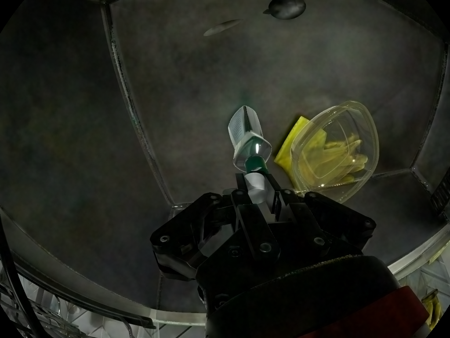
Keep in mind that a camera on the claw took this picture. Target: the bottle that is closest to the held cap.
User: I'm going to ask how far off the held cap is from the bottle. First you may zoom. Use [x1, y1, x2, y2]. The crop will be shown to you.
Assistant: [210, 130, 310, 230]
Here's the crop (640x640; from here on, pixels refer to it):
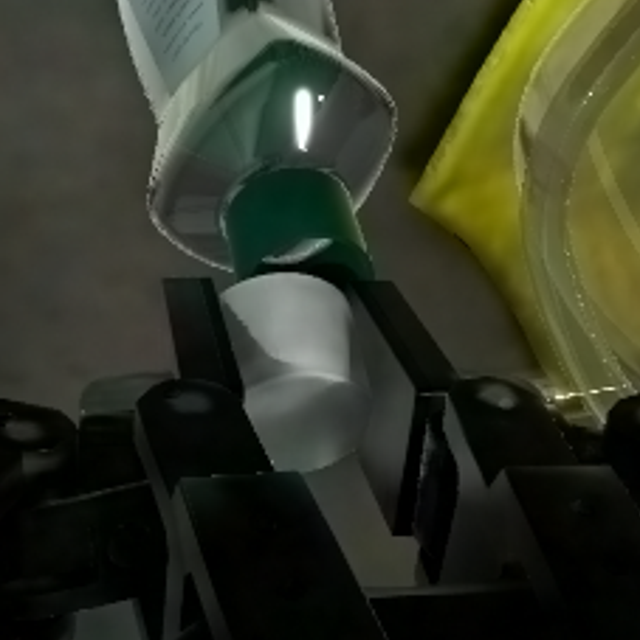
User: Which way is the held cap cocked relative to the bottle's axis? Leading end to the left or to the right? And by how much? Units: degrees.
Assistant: right, 2°
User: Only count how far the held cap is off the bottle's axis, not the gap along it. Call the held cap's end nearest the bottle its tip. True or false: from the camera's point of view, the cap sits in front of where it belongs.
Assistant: False
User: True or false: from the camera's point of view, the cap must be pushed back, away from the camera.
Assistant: False
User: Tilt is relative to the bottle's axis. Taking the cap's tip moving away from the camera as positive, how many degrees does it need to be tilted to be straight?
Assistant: 4°
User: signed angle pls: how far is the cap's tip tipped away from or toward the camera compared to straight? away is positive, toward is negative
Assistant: -4°
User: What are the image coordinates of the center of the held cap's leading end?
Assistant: (274, 327)
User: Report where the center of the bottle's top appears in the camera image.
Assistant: (307, 287)
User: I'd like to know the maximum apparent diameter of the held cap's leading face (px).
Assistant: 157 px
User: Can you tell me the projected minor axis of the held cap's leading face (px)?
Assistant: 103 px
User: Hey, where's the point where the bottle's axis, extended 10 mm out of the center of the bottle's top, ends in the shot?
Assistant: (320, 334)
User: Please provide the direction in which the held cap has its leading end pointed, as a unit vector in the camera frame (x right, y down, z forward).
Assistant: [-0.04, -0.69, 0.72]
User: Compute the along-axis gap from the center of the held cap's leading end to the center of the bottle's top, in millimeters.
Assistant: 4.4 mm
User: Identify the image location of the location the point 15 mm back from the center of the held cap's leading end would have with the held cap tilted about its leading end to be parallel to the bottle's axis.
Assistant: (291, 403)
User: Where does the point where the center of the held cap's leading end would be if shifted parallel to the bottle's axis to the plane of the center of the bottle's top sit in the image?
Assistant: (269, 307)
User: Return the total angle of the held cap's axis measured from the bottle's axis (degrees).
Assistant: 4°
